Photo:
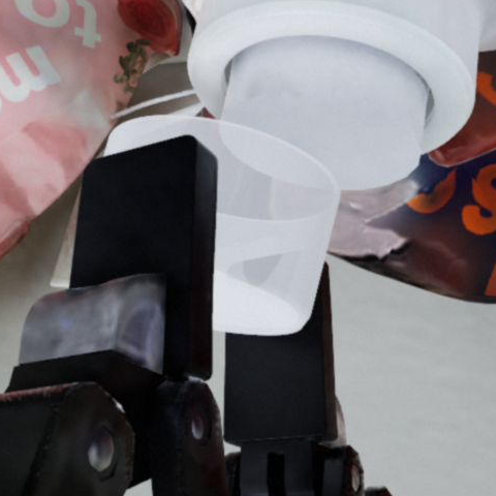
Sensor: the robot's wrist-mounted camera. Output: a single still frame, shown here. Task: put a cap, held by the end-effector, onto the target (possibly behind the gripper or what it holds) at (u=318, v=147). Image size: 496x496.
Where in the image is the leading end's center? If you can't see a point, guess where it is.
(223, 174)

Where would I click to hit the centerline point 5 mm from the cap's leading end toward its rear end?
(217, 197)

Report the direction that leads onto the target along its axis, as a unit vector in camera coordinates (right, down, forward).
[0.18, -0.91, 0.38]

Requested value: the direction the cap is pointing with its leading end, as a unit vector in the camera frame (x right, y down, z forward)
[0.22, -0.91, 0.35]

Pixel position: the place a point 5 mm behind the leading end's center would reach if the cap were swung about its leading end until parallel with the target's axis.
(218, 197)

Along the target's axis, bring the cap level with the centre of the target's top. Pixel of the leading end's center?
(232, 133)

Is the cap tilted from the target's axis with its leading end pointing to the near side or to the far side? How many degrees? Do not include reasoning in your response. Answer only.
Near side, 2°

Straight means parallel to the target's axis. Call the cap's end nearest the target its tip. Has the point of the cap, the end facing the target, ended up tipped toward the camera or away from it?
Toward the camera

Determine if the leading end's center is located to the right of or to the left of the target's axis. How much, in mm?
Left, 17.3 mm

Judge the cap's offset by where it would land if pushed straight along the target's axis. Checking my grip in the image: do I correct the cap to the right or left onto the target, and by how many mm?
Right, 17.3 mm

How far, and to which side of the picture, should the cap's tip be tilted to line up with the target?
2° to the left

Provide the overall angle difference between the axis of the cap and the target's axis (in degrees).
3°
